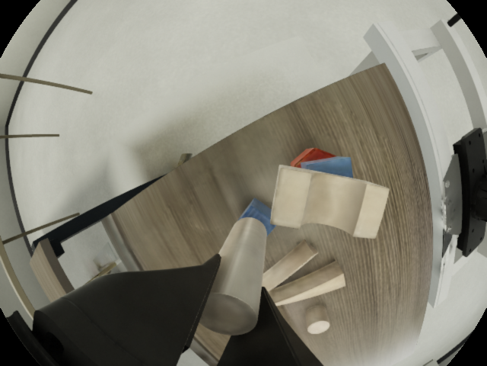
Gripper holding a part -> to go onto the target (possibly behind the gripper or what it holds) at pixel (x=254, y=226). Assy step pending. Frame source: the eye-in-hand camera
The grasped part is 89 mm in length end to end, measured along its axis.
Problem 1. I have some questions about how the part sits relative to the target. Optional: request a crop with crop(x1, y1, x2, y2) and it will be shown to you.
crop(180, 180, 350, 350)
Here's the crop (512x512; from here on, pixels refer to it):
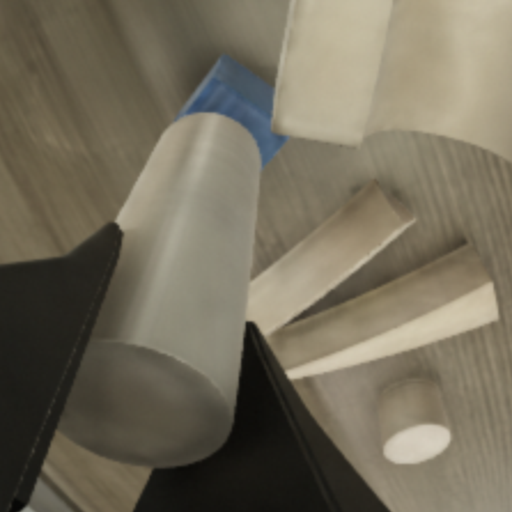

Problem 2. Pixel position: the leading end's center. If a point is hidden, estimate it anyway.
(207, 161)

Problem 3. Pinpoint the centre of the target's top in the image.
(225, 141)

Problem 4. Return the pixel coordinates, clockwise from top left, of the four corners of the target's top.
(213, 75), (294, 133), (236, 201), (158, 147)

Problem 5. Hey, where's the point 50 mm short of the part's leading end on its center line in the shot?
(176, 265)

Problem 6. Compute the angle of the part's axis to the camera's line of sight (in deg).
25.7°

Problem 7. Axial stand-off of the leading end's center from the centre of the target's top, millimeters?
13.9 mm

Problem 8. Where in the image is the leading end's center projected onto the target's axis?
(219, 160)

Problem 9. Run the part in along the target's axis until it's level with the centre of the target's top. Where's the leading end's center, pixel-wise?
(214, 142)

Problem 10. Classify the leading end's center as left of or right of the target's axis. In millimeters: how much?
Left, 3.0 mm

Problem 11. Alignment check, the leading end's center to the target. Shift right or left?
Right

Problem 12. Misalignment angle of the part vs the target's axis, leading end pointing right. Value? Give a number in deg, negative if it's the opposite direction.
-0.8

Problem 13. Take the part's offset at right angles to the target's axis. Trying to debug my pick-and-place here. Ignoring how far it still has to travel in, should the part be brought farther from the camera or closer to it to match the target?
Closer

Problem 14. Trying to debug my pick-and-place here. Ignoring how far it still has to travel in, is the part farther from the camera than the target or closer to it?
Farther
